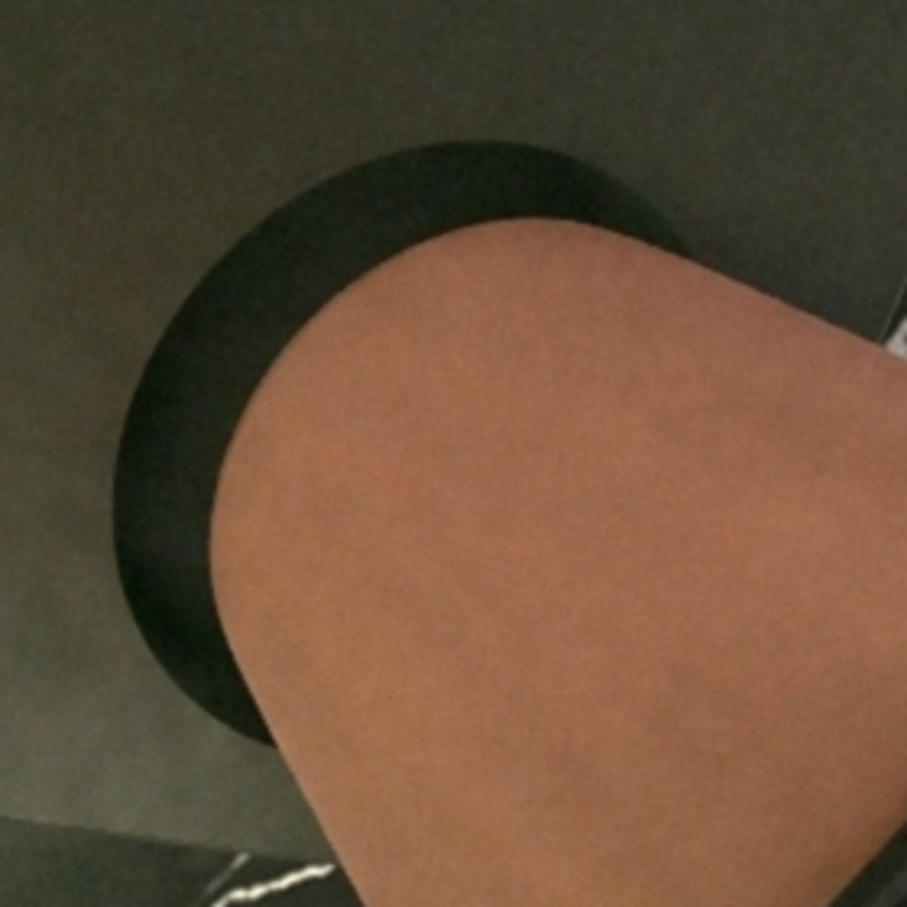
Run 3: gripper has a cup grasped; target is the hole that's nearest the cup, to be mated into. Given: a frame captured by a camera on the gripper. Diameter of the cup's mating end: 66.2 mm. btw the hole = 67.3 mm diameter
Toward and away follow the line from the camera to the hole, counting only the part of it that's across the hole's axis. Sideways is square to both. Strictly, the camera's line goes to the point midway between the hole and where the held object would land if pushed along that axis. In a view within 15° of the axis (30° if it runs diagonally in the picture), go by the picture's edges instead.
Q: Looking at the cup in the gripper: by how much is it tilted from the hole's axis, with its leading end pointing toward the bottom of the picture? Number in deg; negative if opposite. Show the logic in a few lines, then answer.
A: Leading end at [486, 497]
50 mm back along its center line: [736, 733]
If it were straight, that would be at [738, 729]
The difference has a component of 4.0 px toward the bottom of the picture
At about 11.52 px/mm, that's 4.0 / 11.52 = 0.3 mm
Its rear end leans asin(0.3 / 50) = 0° that way
=> 0
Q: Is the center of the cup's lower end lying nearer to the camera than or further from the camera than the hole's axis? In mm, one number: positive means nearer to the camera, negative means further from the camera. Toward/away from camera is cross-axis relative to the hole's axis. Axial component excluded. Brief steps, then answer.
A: Leading end at [486, 497], hole at [435, 464]
Gap along the axis ≈ 0.7 mm
Pushed straight in, it lands at [483, 494]
Its miss has a component of 55.7 px further from the camera
Scale that way ≈ 8.06 px/mm
Offset = 55.7 / 8.06 = 6.9 mm
=> -6.9
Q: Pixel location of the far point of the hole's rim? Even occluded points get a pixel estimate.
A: [623, 638]
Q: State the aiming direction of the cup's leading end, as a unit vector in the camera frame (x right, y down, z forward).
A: [-0.46, -0.42, 0.78]
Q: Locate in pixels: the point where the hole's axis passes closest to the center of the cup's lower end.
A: [438, 467]
